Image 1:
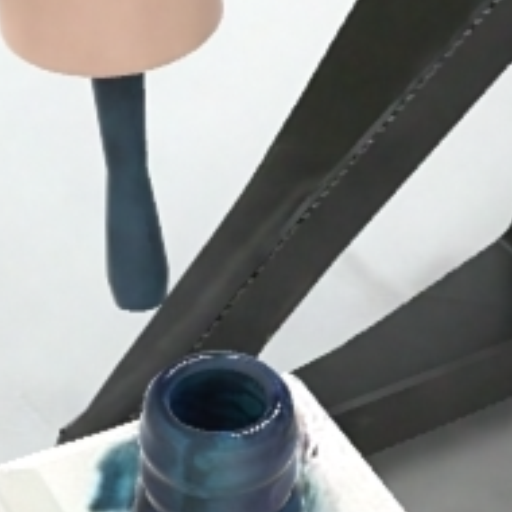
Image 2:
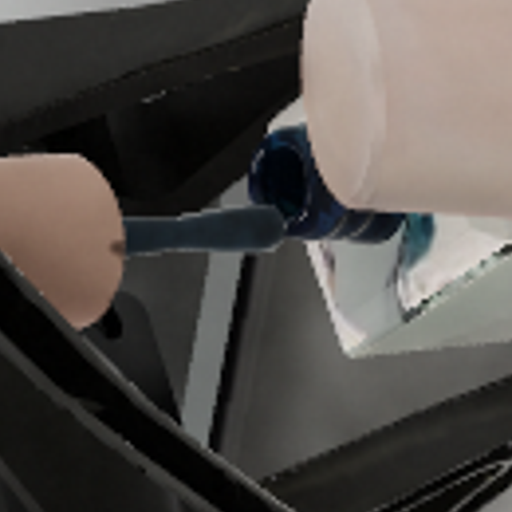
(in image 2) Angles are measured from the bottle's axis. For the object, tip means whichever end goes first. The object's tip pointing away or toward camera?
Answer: away
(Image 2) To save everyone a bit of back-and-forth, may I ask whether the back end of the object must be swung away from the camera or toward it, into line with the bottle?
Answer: Away
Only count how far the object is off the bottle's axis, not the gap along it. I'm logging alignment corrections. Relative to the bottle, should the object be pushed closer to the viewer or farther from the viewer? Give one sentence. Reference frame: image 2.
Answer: It should be pushed farther from the viewer.
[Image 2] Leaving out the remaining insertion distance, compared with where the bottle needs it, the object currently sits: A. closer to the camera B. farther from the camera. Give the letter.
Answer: A
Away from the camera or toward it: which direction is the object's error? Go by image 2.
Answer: Toward the camera.
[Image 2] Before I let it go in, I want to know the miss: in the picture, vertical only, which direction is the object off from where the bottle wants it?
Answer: Down
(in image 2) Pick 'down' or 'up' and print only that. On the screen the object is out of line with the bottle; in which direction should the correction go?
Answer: up
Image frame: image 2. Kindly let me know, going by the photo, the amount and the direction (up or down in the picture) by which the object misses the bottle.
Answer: Down, 4.4 mm
